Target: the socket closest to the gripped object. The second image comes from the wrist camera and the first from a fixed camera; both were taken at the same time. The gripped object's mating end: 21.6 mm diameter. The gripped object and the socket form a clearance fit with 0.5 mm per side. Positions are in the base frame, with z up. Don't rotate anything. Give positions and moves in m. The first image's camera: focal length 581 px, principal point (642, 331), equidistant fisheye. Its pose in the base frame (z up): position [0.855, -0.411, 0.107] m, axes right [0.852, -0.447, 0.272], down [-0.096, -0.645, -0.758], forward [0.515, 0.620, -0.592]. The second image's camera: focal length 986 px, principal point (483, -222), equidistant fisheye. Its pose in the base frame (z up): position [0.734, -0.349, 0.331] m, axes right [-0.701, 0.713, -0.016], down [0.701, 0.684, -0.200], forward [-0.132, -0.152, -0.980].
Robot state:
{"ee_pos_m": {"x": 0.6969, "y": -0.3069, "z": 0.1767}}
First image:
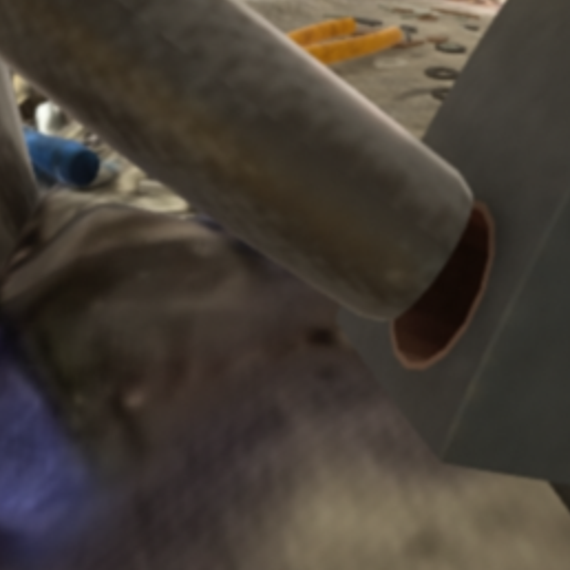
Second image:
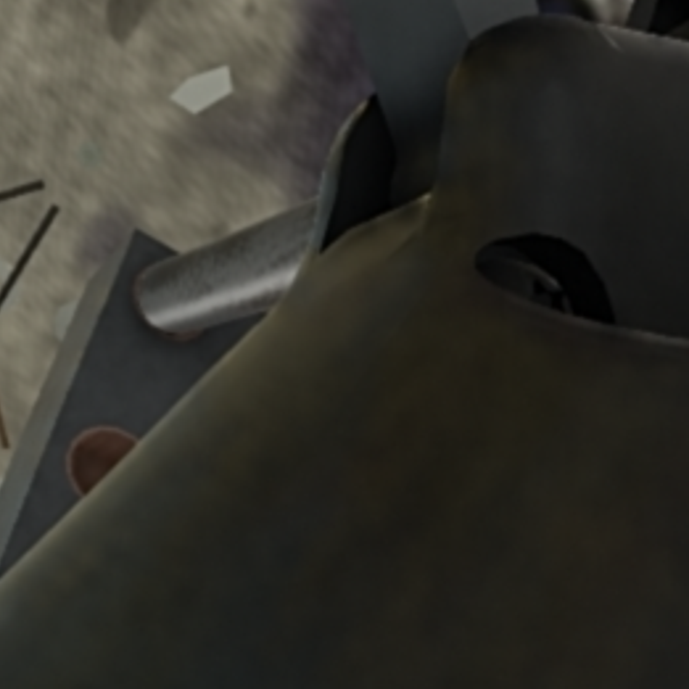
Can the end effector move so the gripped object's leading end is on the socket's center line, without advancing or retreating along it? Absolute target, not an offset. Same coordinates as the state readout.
{"x": 0.6951, "y": -0.3057, "z": 0.1736}
